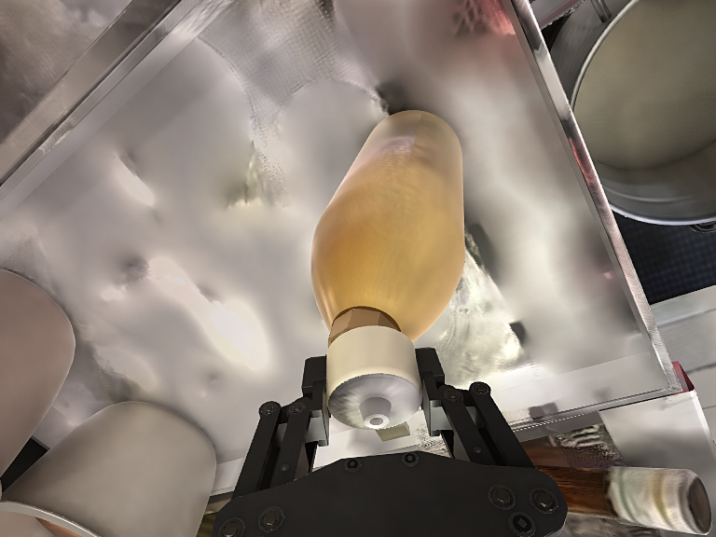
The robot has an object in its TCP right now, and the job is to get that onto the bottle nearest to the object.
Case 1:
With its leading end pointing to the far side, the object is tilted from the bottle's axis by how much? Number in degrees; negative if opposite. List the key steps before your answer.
Leading end at (370, 355)
30 mm back along its center line: (376, 419)
If it were straight, that would be at (357, 414)
The difference has a component of 2.1 px to the far side
At about 1.8 px/mm, that's 2.1 / 1.8 = 1.2 mm
Its back end leans asin(1.2 / 30) = 2° that way, so its leading end points to the near side
=> -2
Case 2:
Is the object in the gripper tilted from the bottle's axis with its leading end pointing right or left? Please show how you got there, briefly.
Leading end at (370, 355)
30 mm back along its center line: (376, 419)
If it were straight, that would be at (357, 414)
The difference has a component of 18.9 px right
At about 2.81 px/mm, that's 18.9 / 2.81 = 6.7 mm
Its back end leans asin(6.7 / 30) = 13° that way, so its leading end points left
=> left
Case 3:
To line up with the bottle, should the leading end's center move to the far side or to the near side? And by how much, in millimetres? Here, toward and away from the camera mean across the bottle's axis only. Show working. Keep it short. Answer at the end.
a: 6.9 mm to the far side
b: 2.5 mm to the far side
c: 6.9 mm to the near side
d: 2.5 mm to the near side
Leading end at (370, 355), bottle at (360, 354)
Gap along the axis ≈ 5.8 mm
Pushed straight on, it lands at (372, 345)
Its miss has a component of 11.6 px to the near side
Scale that way ≈ 1.69 px/mm
Offset = 11.6 / 1.69 = 6.9 mm
=> a
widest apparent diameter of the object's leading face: 89 px
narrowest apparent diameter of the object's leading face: 60 px
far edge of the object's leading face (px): (363, 383)
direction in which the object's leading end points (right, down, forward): [-0.04, -0.60, 0.80]
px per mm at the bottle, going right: 2.3
